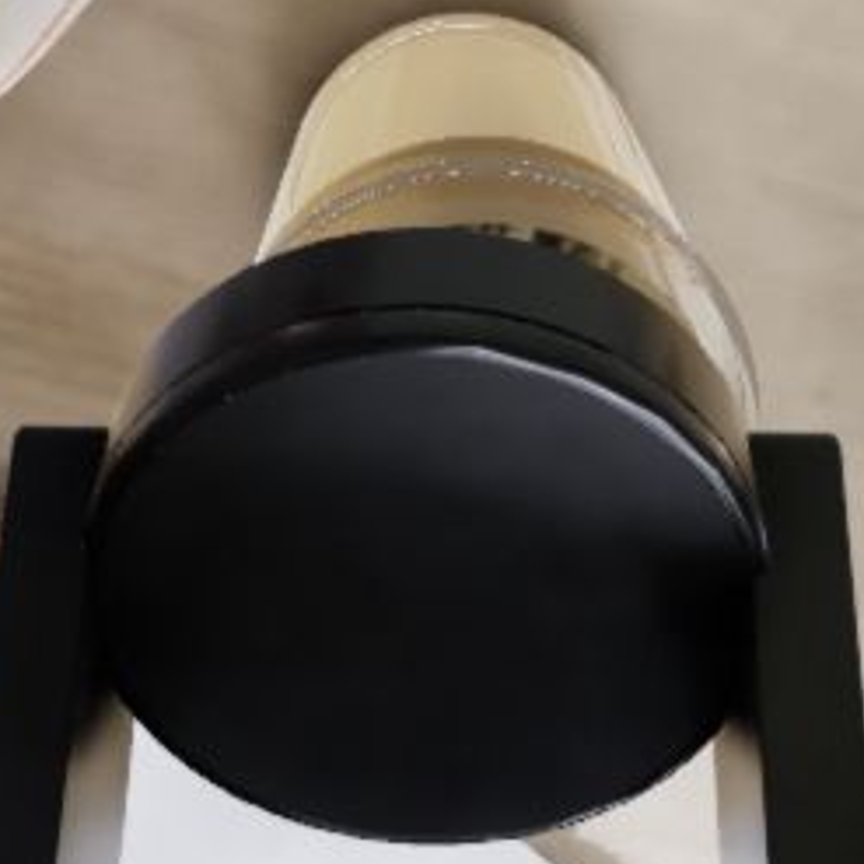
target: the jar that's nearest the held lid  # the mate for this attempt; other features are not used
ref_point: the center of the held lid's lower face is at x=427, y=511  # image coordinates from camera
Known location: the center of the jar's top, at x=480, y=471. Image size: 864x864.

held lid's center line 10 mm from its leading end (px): x=422, y=596
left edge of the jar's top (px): x=203, y=478
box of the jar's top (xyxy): [205, 197, 762, 711]
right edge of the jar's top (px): x=762, y=464
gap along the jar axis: 0.0086 m
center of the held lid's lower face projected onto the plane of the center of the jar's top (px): x=428, y=469
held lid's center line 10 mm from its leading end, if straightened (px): x=426, y=566
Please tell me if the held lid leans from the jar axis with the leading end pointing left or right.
right
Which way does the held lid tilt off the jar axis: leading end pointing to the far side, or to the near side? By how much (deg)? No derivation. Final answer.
15° to the near side
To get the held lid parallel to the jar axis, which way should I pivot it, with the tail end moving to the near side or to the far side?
near side
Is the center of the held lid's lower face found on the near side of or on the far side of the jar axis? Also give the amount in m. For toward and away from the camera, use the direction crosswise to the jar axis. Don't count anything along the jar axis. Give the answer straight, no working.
0.0003 m to the near side
